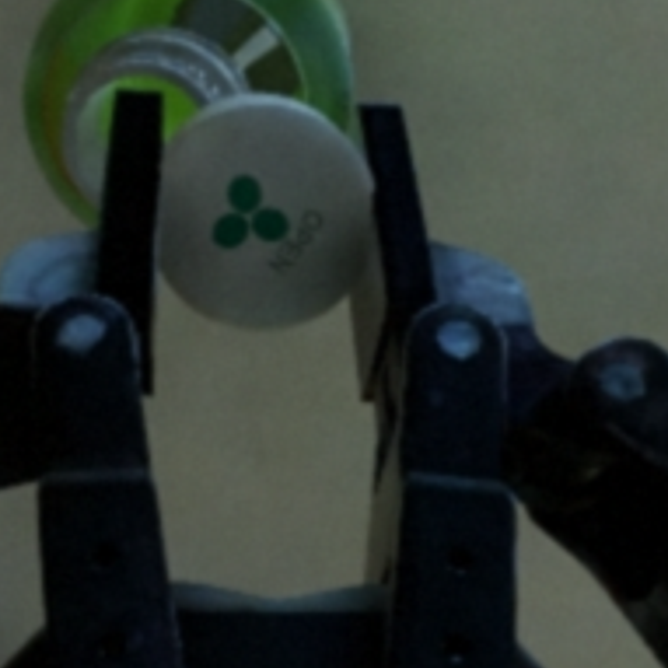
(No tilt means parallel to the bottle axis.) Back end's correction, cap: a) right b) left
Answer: b
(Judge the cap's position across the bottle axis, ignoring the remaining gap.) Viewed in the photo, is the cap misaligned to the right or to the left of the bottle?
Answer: Right
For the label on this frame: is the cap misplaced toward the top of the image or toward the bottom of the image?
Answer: Bottom
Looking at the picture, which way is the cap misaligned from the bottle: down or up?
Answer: Down
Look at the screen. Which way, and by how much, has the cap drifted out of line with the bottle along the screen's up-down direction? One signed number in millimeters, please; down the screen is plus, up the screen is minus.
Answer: +5.7 mm
